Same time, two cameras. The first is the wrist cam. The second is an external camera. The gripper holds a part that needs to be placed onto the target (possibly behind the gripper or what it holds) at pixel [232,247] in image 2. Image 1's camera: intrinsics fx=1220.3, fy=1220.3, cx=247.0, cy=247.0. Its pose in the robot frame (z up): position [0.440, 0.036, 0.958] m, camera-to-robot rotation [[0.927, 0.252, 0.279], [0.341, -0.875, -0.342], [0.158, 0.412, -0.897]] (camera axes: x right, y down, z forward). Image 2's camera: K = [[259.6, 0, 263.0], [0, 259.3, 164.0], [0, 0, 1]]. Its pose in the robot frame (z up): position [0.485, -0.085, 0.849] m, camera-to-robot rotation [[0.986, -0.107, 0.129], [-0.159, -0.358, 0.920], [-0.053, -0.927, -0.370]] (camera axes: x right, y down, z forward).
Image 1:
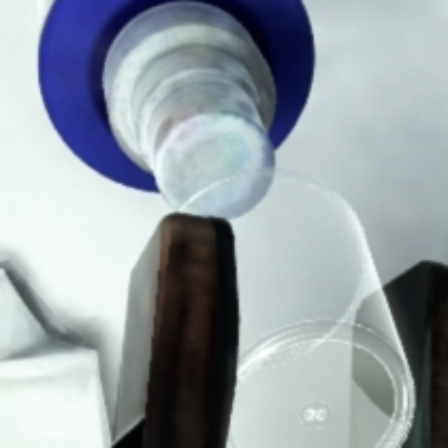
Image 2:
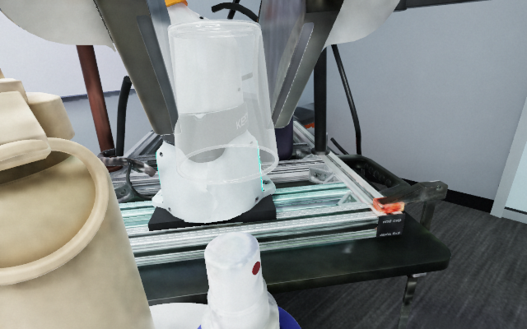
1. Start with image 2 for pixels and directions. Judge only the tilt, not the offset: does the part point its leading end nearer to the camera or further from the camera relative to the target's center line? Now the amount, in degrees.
1° further
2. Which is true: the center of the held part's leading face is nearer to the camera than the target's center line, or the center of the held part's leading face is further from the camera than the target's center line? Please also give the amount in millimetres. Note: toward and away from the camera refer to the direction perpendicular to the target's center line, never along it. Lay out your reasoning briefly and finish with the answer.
Image 2: leading end at (228, 162), target at (232, 247)
Image 1: leading end at (259, 269), target at (216, 170)
Let g be the gap along the axis, d the offset away from image 2's camera, and s the offset to the right in image 2
s ≈ 1.8 mm
In image 2 it looks 22.2 mm out along the axis: 0.78 g + 0.63 d - 0.01 s = 22.2
In image 1 it looks 13.4 mm out along the axis: 0.38 g - 0.73 d + 0.57 s = 13.4
Solving: g = 29.7 mm, d = -1.5 mm
Answer: 1.5 mm nearer
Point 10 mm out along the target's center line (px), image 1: (226, 196)
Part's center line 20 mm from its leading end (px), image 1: (290, 350)
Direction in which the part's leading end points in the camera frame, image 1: [-0.16, -0.42, 0.89]
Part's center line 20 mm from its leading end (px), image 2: (220, 86)
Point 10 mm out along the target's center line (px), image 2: (228, 221)
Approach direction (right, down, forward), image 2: [0.05, 0.93, 0.37]
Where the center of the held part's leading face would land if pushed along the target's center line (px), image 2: (238, 249)
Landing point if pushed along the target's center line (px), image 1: (225, 182)
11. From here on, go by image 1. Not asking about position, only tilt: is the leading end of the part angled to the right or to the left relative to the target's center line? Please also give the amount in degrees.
0°
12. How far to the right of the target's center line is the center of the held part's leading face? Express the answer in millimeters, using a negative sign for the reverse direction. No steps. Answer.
0.5
